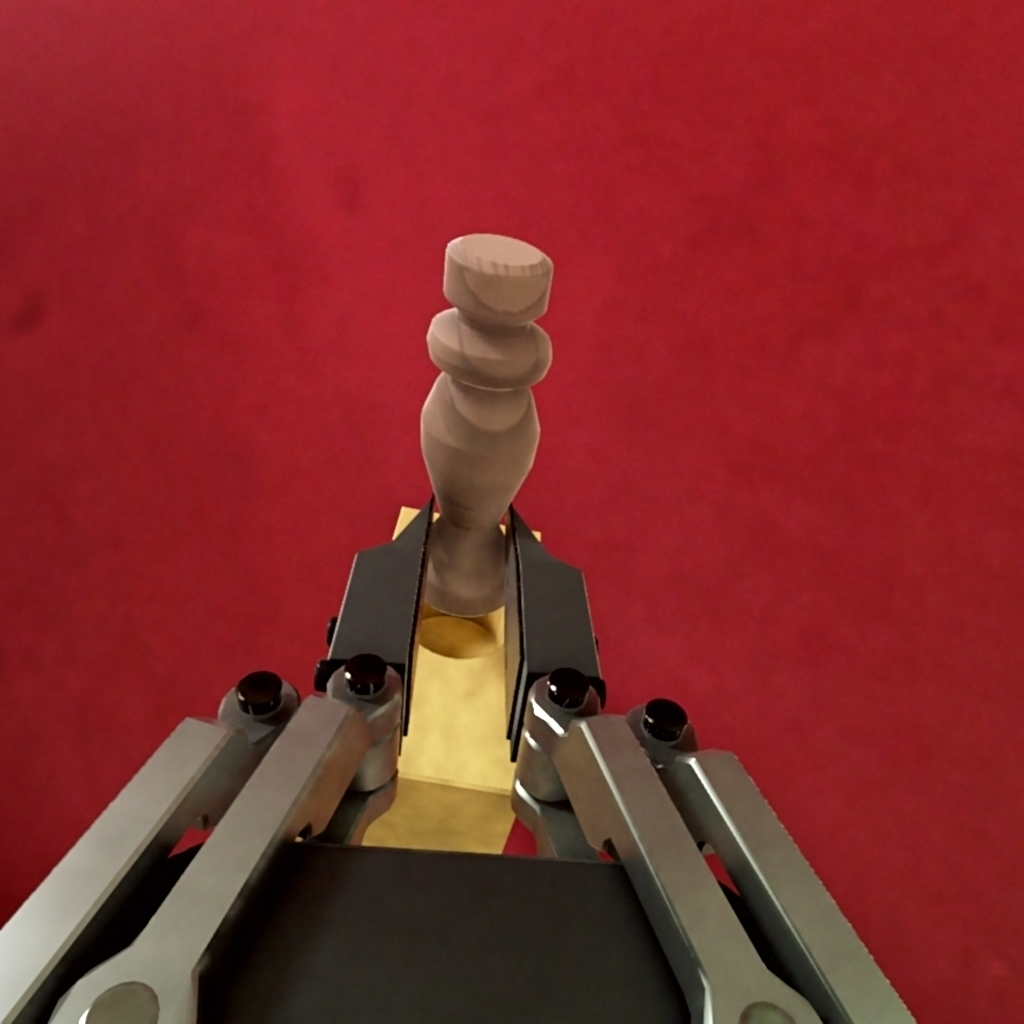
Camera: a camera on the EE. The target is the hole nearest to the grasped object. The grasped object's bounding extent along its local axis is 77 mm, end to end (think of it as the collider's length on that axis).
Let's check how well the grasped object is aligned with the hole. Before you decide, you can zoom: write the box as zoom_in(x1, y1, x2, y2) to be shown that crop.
zoom_in(70, 200, 670, 800)
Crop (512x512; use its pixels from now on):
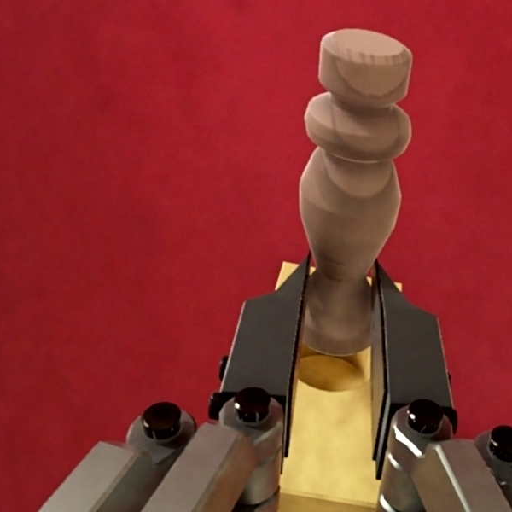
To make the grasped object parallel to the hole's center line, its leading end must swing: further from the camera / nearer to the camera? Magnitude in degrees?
1° further
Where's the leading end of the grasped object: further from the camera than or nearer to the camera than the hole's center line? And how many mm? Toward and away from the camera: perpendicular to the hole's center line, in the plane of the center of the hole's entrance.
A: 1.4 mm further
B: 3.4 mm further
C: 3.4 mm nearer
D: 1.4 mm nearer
C
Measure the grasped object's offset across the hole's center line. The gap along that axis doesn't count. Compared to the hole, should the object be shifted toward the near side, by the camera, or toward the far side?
Toward the far side, 3.4 mm.
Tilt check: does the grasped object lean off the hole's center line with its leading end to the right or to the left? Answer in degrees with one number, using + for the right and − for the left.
0
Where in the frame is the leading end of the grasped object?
(334, 329)
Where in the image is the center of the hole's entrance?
(330, 357)
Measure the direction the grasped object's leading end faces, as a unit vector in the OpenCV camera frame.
[-0.17, 0.76, 0.63]
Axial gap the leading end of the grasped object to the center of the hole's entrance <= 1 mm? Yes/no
no
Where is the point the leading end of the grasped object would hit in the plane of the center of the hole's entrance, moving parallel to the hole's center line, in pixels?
(327, 366)
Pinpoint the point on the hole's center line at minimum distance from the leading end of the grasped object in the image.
(337, 321)
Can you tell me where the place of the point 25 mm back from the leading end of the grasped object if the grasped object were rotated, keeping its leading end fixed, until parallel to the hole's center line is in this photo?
(347, 260)
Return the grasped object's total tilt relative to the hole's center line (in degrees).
1
